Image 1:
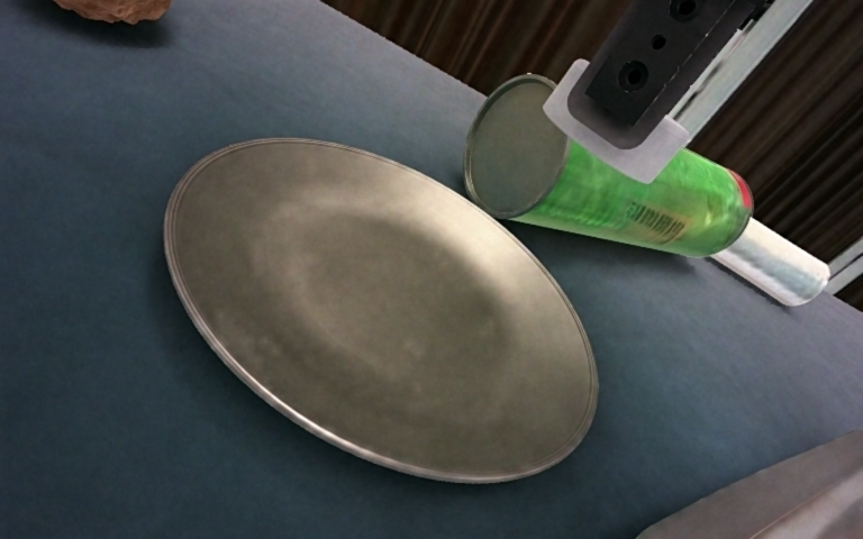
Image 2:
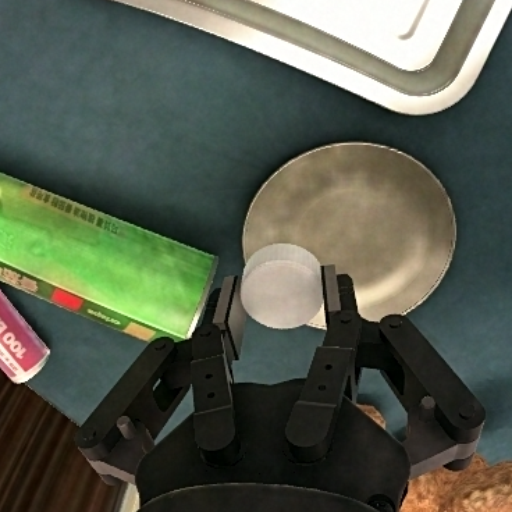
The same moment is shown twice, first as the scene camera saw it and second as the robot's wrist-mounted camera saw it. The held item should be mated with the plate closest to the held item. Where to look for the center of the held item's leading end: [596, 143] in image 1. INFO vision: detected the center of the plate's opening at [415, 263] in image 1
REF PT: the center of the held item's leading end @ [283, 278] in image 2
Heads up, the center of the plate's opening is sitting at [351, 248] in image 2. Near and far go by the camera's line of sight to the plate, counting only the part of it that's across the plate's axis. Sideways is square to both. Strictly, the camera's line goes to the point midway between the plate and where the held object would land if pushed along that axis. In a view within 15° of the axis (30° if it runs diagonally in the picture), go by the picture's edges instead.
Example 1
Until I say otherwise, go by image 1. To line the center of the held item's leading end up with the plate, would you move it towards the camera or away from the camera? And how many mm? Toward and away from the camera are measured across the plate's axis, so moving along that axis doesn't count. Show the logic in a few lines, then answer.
Image 1: leading end at [596, 143], plate at [415, 263]
Image 2: leading end at [283, 278], plate at [351, 248]
Let g be the gap along the axis, d the offset away from image 1's camera, and s the offset to the right in image 1
s ≈ 24.4 mm
In image 1 it looks 60.2 mm out along the axis: 0.85 g + 0.52 d - 0.05 s = 60.2
In image 2 it looks -35.6 mm across the axis (right is positive): -1.0 d - 0.07 s = -35.6
Solving: g = 51.5 mm, d = 33.9 mm
Final answer: Towards, 33.9 mm

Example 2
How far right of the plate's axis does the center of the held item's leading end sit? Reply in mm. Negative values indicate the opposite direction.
24.4

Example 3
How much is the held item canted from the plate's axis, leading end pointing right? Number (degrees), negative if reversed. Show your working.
Leading end at [596, 143]
10 mm back along its center line: [618, 115]
If it were straight, that would be at [618, 114]
The difference has a component of 0.7 px right
At about 3.42 px/mm, that's 0.7 / 3.42 = 0.2 mm
Its rear end leans asin(0.2 / 10) = 1° that way, so its leading end points left
Final answer: -1
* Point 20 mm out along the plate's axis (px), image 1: [446, 212]
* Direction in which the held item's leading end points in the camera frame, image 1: [-0.48, 0.71, 0.52]
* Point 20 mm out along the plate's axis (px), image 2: [354, 266]
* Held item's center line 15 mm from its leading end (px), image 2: [281, 296]
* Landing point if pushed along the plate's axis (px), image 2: [285, 228]
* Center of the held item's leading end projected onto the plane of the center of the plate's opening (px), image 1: [504, 265]

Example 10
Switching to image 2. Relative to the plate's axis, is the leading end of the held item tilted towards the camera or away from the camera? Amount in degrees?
Away, 1°
